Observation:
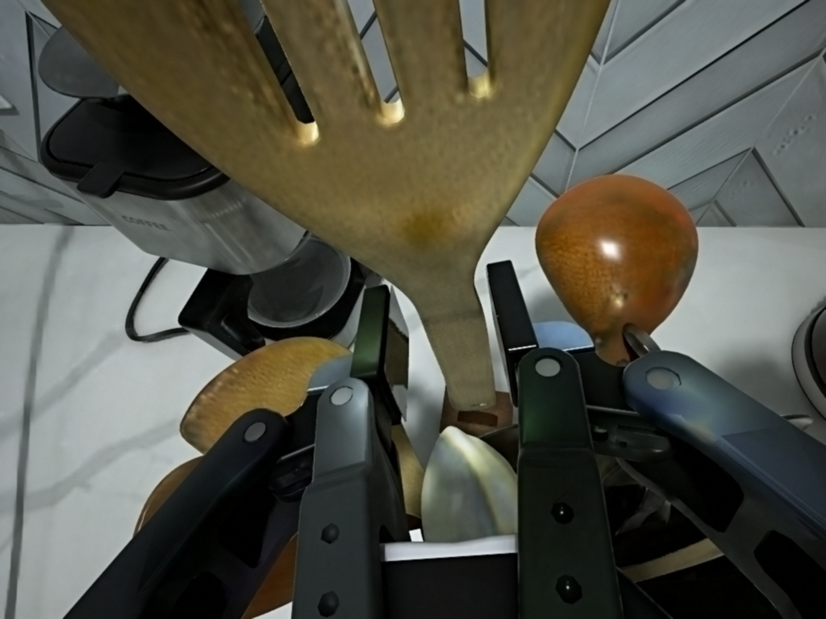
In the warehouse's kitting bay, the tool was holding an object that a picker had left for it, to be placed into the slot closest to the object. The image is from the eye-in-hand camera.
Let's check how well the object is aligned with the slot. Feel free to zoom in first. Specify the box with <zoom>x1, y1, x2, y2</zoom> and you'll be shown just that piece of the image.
<zoom>370, 320, 530, 480</zoom>
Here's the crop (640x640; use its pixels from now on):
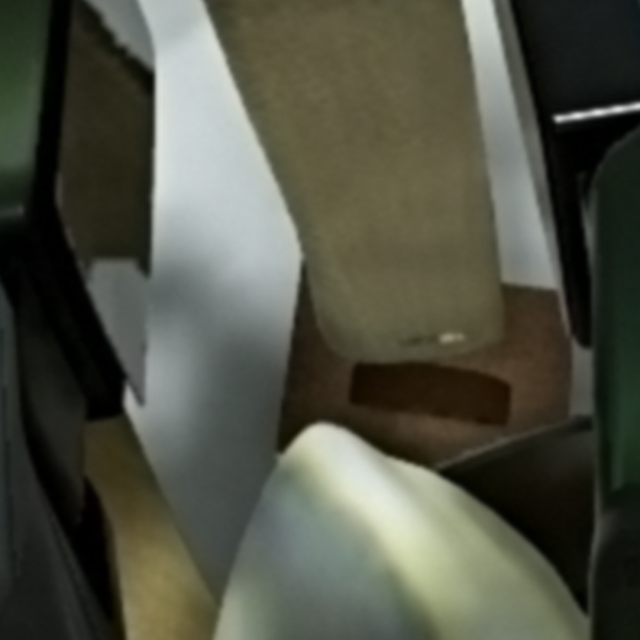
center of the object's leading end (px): [424, 342]
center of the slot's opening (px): [430, 389]
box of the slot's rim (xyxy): [349, 359, 510, 426]
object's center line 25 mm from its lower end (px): [414, 313]
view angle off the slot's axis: 14°
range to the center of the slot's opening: 34.1 cm
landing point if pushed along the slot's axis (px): [418, 417]
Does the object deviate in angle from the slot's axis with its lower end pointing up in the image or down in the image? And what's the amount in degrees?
5° up
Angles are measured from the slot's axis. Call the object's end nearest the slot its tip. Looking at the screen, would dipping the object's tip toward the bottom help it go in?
Yes
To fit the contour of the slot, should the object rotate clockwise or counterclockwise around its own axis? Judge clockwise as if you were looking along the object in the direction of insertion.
clockwise
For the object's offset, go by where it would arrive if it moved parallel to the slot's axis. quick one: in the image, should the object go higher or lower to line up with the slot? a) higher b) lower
a
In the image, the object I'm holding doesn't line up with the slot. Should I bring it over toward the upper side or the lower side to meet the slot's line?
upper
